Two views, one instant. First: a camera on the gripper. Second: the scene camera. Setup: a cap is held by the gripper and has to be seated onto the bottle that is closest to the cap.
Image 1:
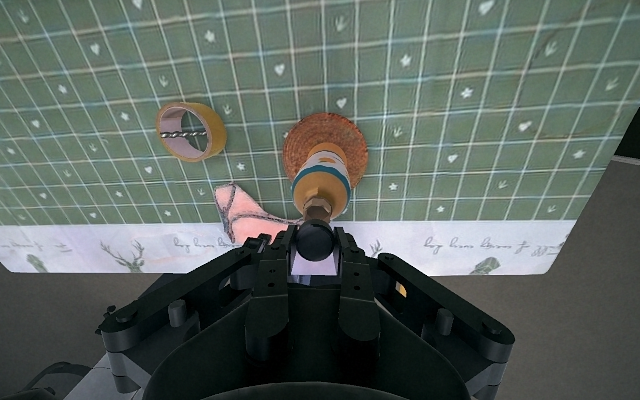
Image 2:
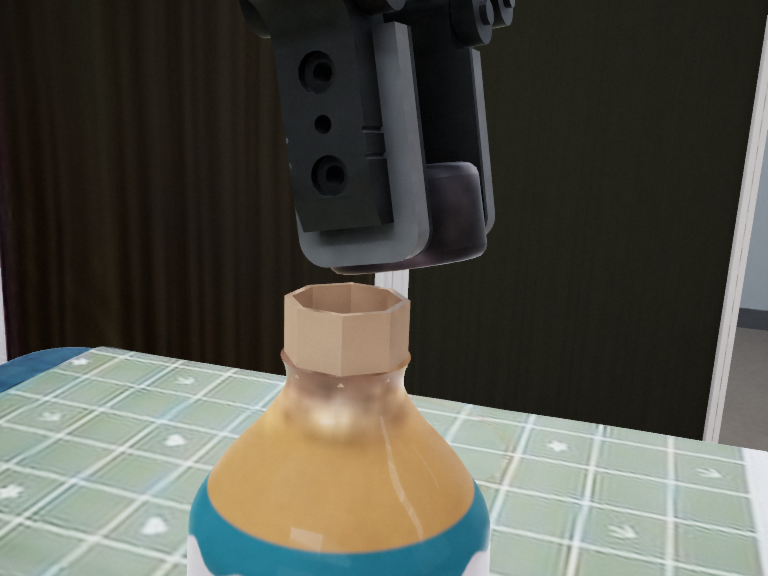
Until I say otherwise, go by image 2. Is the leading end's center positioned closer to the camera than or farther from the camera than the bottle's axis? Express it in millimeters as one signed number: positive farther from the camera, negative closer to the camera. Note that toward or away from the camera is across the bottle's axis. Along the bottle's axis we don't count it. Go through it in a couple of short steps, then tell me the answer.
Image 2: leading end at (409, 264), bottle at (347, 297)
Image 1: leading end at (315, 235), bottle at (316, 216)
Let g be the gap along the axis, d the offset away from image 2's camera, and s the offset to the right in image 2
s ≈ 11.7 mm
In image 2 it looks 6.6 mm out along the axis: 0.96 g + 0.27 d - 0.01 s = 6.6
In image 1 it looks 1.8 mm across the axis (right is positive): 0.86 d + 0.52 s = 1.8
Solving: g = 8.4 mm, d = -5.0 mm
=> -5.0

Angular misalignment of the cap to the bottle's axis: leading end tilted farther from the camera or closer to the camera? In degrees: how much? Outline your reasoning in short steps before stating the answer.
Leading end at (409, 264)
10 mm back along its center line: (402, 212)
If it were straight, that would be at (411, 212)
The difference has a component of 1.7 px farther from the camera
At about 0.95 px/mm, that's 1.7 / 0.95 = 1.8 mm
Its tail end leans asin(1.8 / 10) = 10° that way, so its leading end points closer to the camera
=> Closer, 10°

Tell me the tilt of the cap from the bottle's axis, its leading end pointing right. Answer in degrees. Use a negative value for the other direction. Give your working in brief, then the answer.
Leading end at (409, 264)
10 mm back along its center line: (402, 212)
If it were straight, that would be at (411, 212)
The difference has a component of 9.5 px left
At about 5.36 px/mm, that's 9.5 / 5.36 = 1.8 mm
Its tail end leans asin(1.8 / 10) = 10° that way, so its leading end points right
=> 10
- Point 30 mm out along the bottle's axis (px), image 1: (312, 238)
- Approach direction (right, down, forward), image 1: [0.08, -0.42, 0.90]
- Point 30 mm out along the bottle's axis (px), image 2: (352, 143)
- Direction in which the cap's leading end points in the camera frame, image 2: [0.14, 0.99, 0.08]
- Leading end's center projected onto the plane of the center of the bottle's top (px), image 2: (407, 307)
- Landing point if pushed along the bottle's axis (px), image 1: (316, 229)

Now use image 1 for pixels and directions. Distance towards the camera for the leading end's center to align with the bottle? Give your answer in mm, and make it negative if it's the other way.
12.6

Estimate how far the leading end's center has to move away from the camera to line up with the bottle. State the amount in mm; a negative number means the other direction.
-12.6

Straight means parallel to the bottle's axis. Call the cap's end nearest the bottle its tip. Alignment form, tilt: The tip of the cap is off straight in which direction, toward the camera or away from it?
The tip is off straight by 14° away from the camera.

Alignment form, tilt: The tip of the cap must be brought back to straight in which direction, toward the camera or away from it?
The tip must be brought back 14° toward the camera.
